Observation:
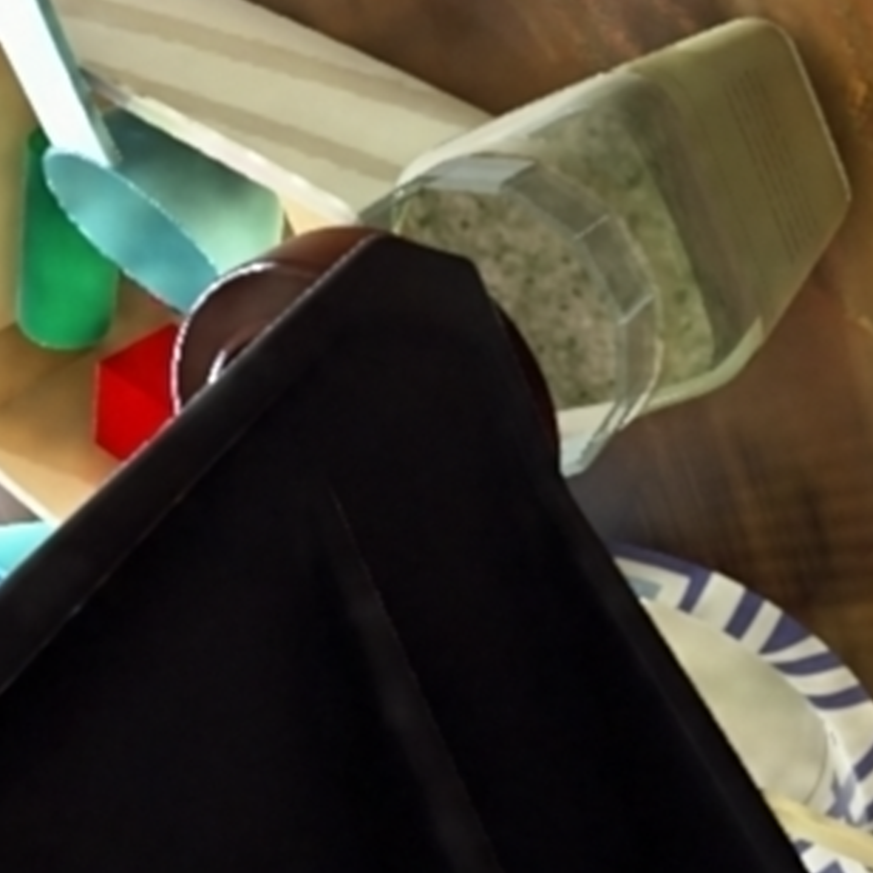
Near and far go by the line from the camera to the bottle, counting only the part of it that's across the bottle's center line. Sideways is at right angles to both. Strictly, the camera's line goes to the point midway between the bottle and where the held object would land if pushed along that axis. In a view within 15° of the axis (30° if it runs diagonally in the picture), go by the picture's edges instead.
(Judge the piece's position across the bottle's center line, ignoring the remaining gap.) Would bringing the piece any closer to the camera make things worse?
No
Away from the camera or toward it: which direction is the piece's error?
Away from the camera.
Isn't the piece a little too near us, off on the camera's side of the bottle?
No
